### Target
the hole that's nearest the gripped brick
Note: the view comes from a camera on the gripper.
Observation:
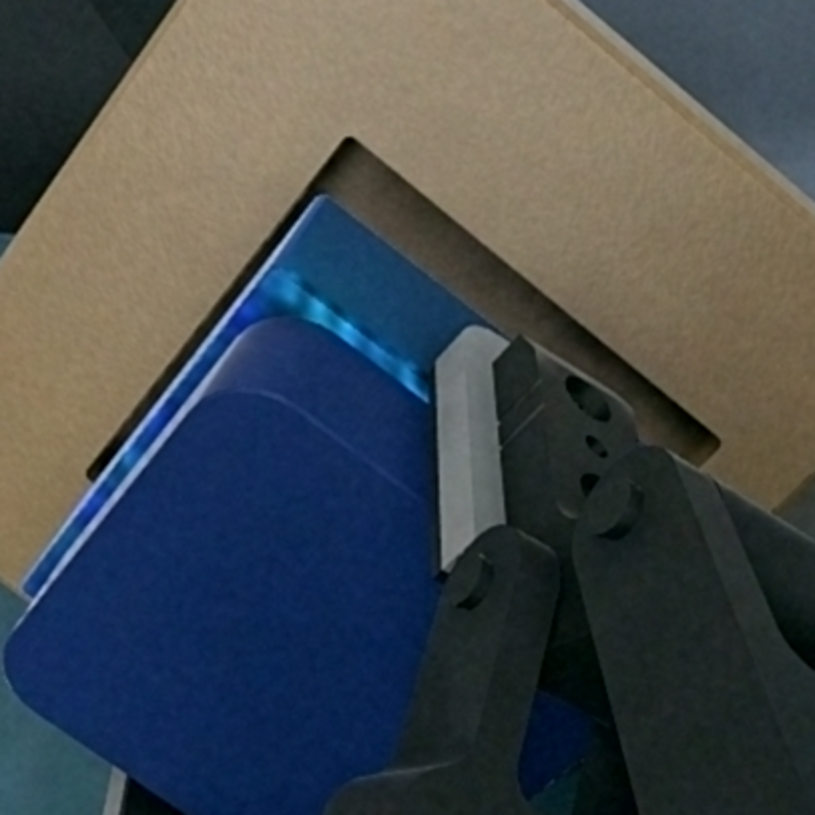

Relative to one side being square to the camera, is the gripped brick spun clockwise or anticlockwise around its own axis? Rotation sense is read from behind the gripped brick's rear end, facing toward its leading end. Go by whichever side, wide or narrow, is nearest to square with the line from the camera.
clockwise
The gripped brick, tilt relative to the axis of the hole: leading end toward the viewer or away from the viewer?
toward
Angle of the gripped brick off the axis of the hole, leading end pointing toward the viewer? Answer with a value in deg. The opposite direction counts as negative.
+9
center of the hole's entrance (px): x=389, y=459
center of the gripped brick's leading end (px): x=377, y=490
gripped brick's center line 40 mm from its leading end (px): x=305, y=676
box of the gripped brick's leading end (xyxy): [84, 188, 703, 733]
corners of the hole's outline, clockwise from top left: x=348, y=132, x=725, y=442, x=425, y=738, x=82, y=474
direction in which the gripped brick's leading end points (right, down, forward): [0.20, -0.48, 0.85]
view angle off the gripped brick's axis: 35°
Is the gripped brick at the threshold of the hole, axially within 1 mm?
no
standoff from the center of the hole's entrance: 11.4 mm
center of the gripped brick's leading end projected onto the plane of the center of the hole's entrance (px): x=389, y=458
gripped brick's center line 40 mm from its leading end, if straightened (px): x=319, y=634
